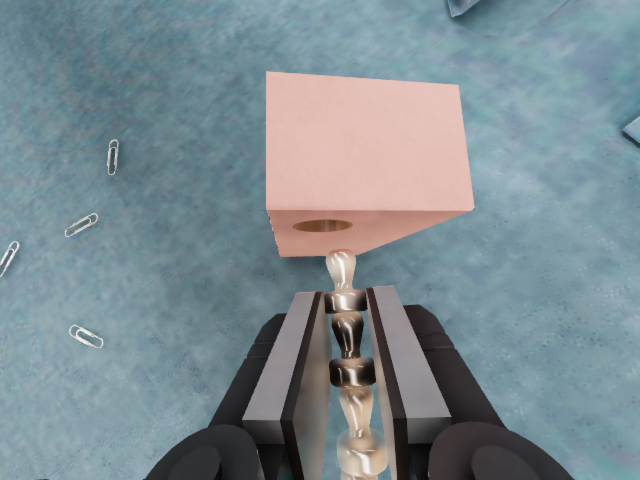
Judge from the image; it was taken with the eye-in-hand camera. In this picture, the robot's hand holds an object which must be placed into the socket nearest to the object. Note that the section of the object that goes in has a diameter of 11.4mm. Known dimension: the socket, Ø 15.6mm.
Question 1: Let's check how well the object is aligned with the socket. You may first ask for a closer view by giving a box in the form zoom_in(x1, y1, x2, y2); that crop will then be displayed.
zoom_in(200, 160, 470, 430)
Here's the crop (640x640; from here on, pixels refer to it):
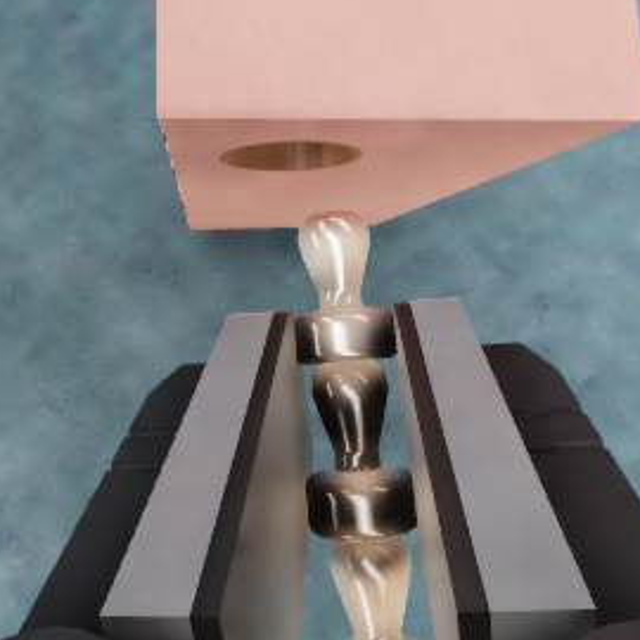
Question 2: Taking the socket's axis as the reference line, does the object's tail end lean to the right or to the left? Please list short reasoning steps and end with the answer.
Leading end at (331, 215)
30 mm back along its center line: (361, 494)
If it were straight, that would be at (343, 487)
The difference has a component of 16.3 px to the right
At about 9.4 px/mm, that's 16.3 / 9.4 = 1.7 mm
Its tail end leans asin(1.7 / 30) = 3° that way, so its leading end points to the left
Answer: Right
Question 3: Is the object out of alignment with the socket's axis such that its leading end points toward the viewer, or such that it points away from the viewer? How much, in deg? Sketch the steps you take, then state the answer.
If it were straight, the object would be seen about 83° from end-on
It's seen about 77° from end-on
Its tail end leans 83 - 77 = 6° toward the viewer, so its leading end points away from the viewer
Answer: 6 deg away
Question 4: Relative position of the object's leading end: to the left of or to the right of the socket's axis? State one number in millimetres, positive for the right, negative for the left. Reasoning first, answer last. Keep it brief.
Leading end at (331, 215), socket at (290, 157)
Gap along the axis ≈ 7.1 mm
Pushed straight in, it lands at (328, 155)
Its miss has a component of 37.8 px to the right
Scale that way ≈ 8.38 px/mm
Offset = 37.8 / 8.38 = 4.5 mm
Answer: +4.5
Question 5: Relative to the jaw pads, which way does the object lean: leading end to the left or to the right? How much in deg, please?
1 deg left
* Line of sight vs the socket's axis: 78 deg
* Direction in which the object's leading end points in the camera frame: [-0.08, -0.96, 0.27]
